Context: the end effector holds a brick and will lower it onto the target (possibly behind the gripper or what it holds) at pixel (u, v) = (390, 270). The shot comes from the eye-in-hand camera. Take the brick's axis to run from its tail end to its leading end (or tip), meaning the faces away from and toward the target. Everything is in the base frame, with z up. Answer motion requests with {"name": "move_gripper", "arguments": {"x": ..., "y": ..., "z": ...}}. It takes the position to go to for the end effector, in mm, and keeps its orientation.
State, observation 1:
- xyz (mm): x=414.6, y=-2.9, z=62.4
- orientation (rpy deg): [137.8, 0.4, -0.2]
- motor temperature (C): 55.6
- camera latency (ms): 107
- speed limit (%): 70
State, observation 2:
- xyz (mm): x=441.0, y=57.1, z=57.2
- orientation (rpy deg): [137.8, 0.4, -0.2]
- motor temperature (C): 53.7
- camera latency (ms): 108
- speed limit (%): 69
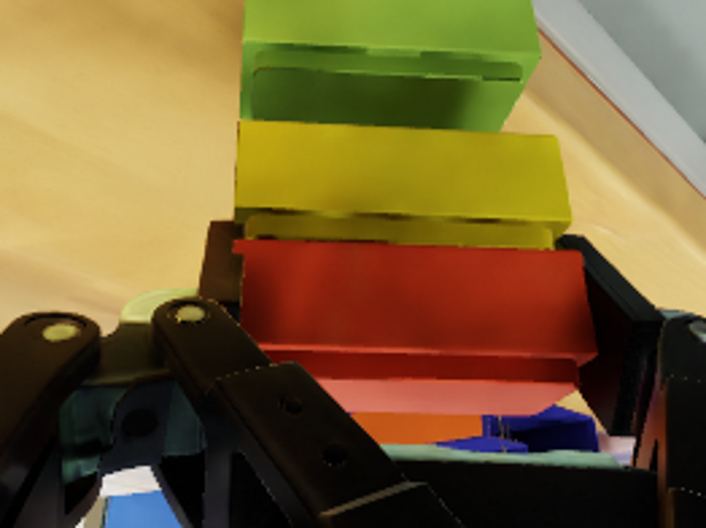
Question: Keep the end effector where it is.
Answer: {"name": "move_gripper", "arguments": {"x": 441.0, "y": 57.1, "z": 57.2}}
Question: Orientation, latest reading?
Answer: [137.8, 0.4, -0.2]
